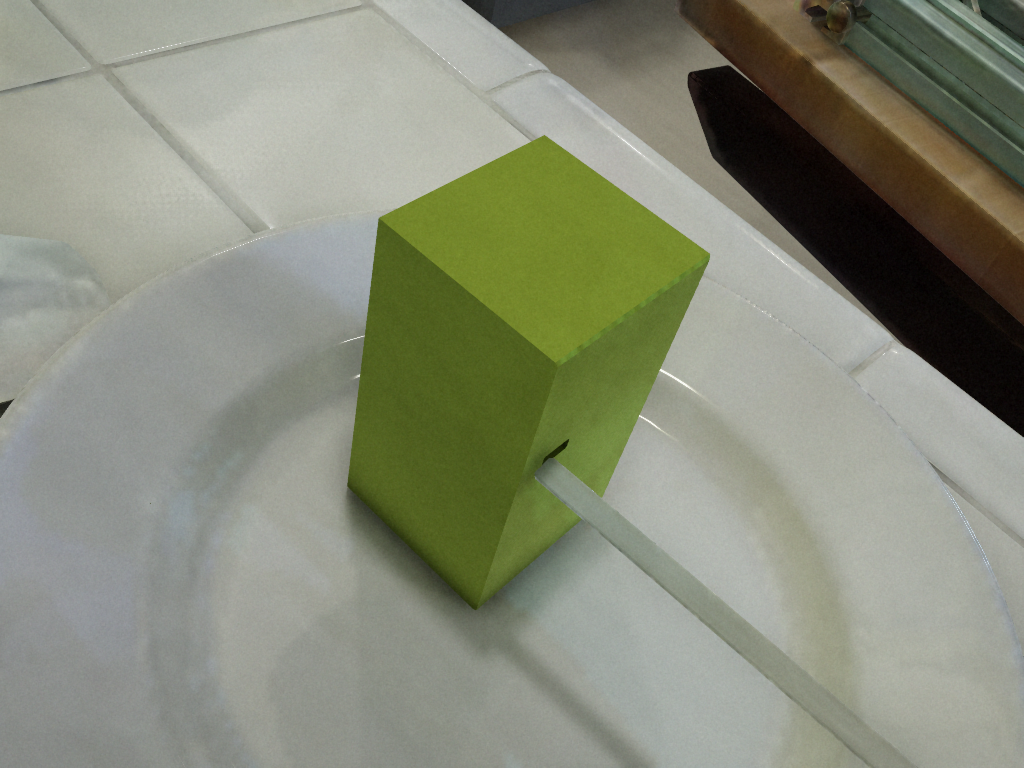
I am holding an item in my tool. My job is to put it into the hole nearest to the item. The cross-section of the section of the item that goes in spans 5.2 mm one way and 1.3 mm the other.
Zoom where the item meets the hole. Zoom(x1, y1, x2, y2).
zoom(460, 380, 690, 610)
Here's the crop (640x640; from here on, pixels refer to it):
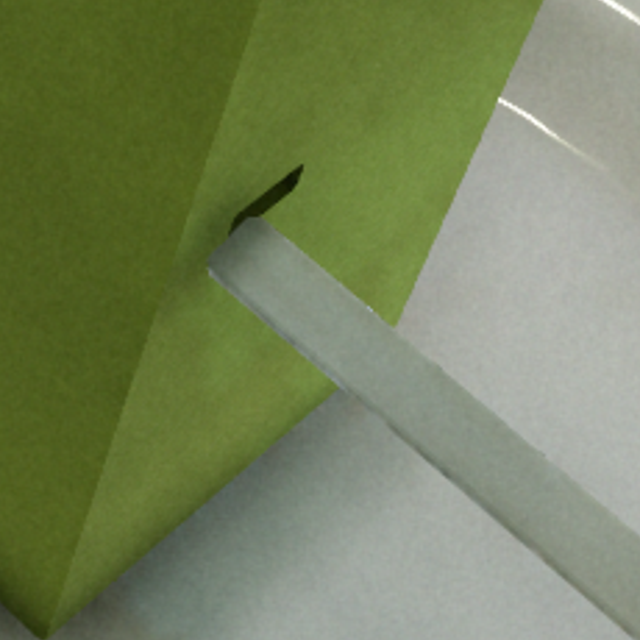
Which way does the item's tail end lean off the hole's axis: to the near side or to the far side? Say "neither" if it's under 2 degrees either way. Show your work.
Leading end at (228, 239)
20 mm back along its center line: (475, 455)
If it were straight, that would be at (474, 454)
The difference has a component of 1.0 px to the far side
At about 2.81 px/mm, that's 1.0 / 2.81 = 0.4 mm
Its tail end leans asin(0.4 / 20) = 1° that way, so its leading end points to the near side
=> neither
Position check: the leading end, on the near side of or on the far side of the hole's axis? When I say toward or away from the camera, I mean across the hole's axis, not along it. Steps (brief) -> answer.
Leading end at (228, 239), hole at (266, 201)
Gap along the axis ≈ 1.3 mm
Pushed straight in, it lands at (213, 226)
Its miss has a component of 23.1 px to the near side
Scale that way ≈ 4.43 px/mm
Offset = 23.1 / 4.43 = 5.2 mm
=> Near side
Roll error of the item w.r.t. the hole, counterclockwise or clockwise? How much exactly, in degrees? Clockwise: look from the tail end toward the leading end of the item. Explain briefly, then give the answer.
Across its leading end, its midline runs from (201, 266) to (255, 213)
Matched to the hole, that would run from (203, 260) to (253, 219)
So it's rolled about 19° counterclockwise
=> Counterclockwise, 19 degrees
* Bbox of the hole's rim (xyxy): [225, 160, 306, 243]
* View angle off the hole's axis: 74 degrees
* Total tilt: 1 degree
